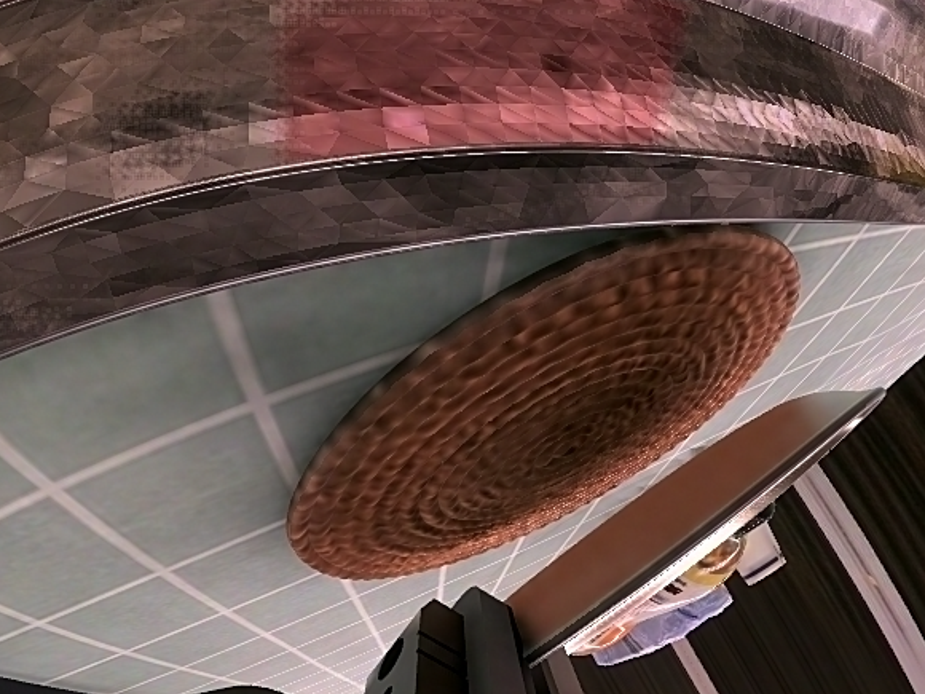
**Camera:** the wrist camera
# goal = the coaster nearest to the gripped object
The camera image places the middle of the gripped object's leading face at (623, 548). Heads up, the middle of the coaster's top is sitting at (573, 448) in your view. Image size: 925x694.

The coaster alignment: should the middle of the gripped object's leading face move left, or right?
right

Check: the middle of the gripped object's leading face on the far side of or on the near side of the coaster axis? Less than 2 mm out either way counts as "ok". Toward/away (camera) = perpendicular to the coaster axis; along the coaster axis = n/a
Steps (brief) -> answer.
Leading end at (623, 548), coaster at (573, 448)
Gap along the axis ≈ 32.4 mm
Pushed straight on, it lands at (559, 438)
Its miss has a component of 16.0 px to the near side
Scale that way ≈ 1.14 px/mm
Offset = 16.0 / 1.14 = 14.0 mm
=> near side

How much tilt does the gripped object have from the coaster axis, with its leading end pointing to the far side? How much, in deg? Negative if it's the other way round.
1

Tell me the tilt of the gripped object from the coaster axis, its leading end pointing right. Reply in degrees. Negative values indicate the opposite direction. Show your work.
Leading end at (623, 548)
10 mm back along its center line: (648, 581)
If it were straight, that would be at (644, 584)
The difference has a component of 4.8 px right
At about 4.19 px/mm, that's 4.8 / 4.19 = 1.1 mm
Its tail end leans asin(1.1 / 10) = 6° that way, so its leading end points left
=> -6

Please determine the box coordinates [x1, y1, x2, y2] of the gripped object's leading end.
[426, 392, 798, 675]

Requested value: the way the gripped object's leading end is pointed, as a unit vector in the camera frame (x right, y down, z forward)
[-0.57, -0.75, 0.34]

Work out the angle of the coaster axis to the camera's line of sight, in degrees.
73 degrees

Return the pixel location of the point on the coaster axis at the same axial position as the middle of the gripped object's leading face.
(633, 549)
